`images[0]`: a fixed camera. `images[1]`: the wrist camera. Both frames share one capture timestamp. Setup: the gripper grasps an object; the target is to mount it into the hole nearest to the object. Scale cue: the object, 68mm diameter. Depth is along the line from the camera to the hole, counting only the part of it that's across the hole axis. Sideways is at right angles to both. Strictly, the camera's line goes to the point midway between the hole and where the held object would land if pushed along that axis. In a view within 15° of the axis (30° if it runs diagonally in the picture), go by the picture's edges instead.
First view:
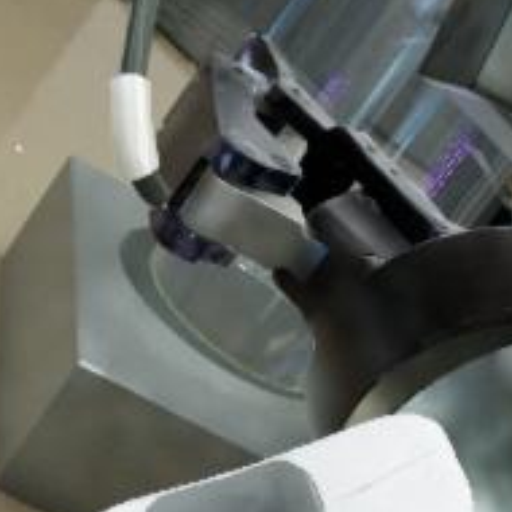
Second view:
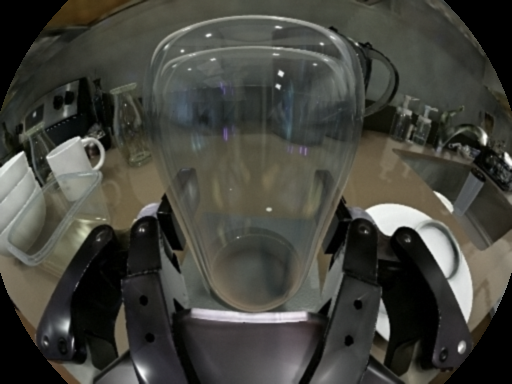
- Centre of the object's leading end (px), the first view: [245, 317]
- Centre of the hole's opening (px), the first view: [228, 310]
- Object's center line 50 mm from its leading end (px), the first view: [348, 178]
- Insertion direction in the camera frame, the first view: [-0.51, 0.76, 0.40]
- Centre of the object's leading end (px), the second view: [255, 268]
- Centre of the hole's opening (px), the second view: [250, 264]
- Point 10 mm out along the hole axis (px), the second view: [250, 257]
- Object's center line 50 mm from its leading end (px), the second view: [254, 220]
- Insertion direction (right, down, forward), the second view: [-0.01, 0.78, 0.62]
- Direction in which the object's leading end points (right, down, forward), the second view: [0.00, 0.78, 0.63]
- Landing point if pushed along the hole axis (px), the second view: [255, 270]
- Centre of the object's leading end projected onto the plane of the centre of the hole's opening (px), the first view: [240, 324]

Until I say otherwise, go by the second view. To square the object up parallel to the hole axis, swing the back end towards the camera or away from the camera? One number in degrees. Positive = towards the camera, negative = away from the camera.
0

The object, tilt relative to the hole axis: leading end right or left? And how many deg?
Right, 1°

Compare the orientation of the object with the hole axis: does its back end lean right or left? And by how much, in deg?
Left, 1°

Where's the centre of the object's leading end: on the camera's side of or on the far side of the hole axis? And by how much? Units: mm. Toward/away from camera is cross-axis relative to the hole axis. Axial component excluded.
Camera's side, 4.6 mm
